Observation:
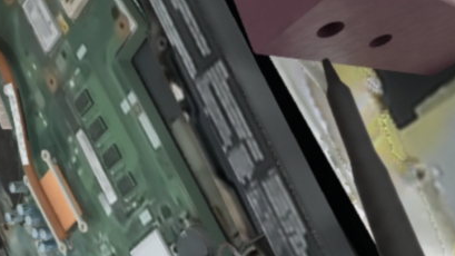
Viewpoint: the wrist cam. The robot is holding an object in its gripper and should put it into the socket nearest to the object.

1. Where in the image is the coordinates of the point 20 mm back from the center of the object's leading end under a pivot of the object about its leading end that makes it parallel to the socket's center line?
(362, 158)
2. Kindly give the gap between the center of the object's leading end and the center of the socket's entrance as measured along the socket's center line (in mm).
5
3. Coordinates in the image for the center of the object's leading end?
(325, 60)
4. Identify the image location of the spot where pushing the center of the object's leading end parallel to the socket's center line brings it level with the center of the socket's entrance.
(315, 36)
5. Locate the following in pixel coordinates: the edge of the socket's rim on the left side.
(316, 35)
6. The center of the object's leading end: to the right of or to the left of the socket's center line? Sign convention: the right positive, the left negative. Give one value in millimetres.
-3
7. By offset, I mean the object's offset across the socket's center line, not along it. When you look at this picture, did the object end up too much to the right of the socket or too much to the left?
left
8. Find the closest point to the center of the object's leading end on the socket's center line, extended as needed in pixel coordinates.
(339, 54)
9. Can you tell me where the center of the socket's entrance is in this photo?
(330, 29)
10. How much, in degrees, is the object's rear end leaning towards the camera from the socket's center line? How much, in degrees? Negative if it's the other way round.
+8
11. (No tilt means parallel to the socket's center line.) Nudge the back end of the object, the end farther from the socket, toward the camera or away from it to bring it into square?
Away from it
